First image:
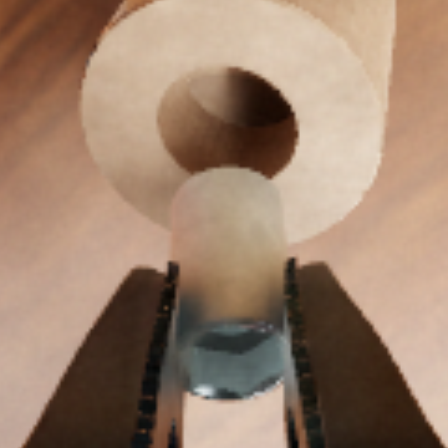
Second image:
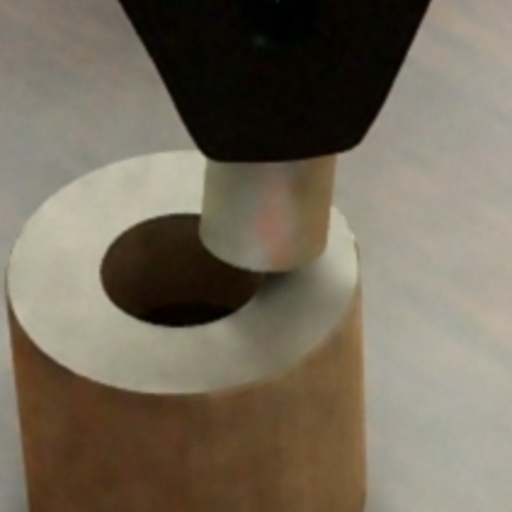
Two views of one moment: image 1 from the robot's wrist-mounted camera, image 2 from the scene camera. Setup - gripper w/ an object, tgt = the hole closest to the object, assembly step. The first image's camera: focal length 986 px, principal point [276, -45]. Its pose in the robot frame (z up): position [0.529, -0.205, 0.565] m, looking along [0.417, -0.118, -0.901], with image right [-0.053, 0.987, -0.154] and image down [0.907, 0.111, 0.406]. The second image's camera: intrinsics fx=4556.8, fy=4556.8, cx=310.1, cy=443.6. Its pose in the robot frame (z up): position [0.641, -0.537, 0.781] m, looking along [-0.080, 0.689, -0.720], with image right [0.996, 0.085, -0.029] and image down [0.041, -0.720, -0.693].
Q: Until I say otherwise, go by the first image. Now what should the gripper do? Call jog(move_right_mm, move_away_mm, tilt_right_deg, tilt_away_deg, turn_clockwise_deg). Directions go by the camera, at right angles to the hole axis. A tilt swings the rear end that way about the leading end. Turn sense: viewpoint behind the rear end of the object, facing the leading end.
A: jog(-2.7, -7.5, -14, -3, 0)
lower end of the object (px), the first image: [226, 204]
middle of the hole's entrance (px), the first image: [227, 128]
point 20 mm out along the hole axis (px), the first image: [184, 249]
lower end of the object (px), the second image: [262, 241]
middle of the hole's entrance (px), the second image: [182, 269]
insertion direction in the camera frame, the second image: [0.03, 0.69, 0.72]
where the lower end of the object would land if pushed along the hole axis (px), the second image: [264, 266]
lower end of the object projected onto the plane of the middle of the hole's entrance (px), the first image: [232, 186]

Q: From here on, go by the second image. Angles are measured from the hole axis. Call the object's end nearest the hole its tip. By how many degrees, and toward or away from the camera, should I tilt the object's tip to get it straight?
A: 12 degrees, away from the camera.

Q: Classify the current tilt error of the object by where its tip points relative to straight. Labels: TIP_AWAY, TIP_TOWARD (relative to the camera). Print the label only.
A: TIP_TOWARD

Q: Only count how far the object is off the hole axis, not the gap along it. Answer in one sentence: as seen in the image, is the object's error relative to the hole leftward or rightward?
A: Its error is rightward.
